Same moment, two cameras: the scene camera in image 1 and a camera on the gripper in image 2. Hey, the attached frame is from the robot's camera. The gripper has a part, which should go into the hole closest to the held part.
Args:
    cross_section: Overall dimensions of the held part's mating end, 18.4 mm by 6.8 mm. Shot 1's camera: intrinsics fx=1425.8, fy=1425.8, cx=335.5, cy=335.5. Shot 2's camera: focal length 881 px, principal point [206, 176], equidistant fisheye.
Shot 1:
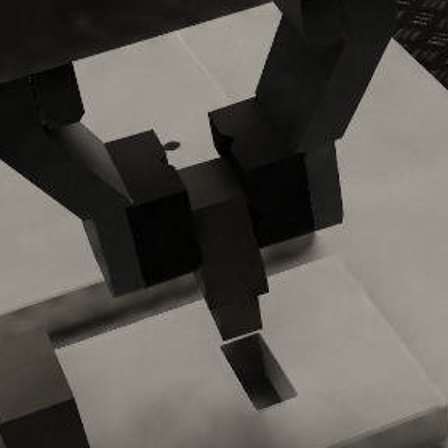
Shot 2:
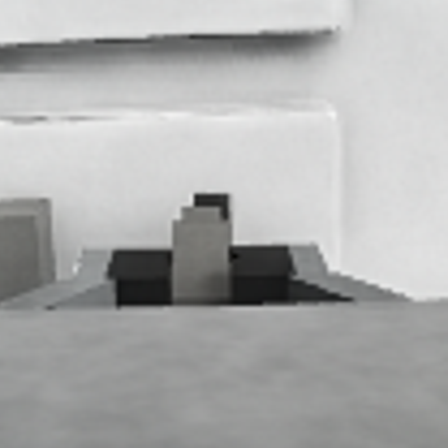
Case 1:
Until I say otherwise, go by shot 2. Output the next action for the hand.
Swing the part's rear end 10.5° toward the top of the picture, pivoting on its leading end. Twist it 2.5° counterclockwise, as seen from its rear end. Shift the part 2.5 mm right and 1.7 mm toward the bottom of the picture. Then push it straight in.
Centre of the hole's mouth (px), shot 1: [257, 370]
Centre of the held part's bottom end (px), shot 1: [225, 296]
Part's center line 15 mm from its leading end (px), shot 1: [214, 232]
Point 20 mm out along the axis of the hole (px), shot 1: [238, 277]
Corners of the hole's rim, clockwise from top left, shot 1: [218, 346], [258, 332], [298, 395], [256, 410]
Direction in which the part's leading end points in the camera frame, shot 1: [0.06, 0.66, 0.75]
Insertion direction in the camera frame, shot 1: [0.12, 0.77, 0.63]
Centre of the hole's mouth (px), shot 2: [212, 241]
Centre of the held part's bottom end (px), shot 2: [201, 253]
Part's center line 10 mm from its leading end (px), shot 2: [201, 279]
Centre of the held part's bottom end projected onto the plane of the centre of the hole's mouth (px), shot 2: [200, 232]
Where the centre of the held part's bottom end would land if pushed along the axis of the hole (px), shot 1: [241, 368]

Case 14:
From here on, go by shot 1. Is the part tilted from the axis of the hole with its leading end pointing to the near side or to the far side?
Far side

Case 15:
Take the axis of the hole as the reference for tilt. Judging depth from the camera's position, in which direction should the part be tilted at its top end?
Away from the camera's position

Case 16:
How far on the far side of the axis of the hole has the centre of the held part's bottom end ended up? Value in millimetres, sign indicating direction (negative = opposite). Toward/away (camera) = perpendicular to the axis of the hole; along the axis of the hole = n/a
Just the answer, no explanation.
1.3

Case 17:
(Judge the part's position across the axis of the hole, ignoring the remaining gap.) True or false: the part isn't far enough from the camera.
False
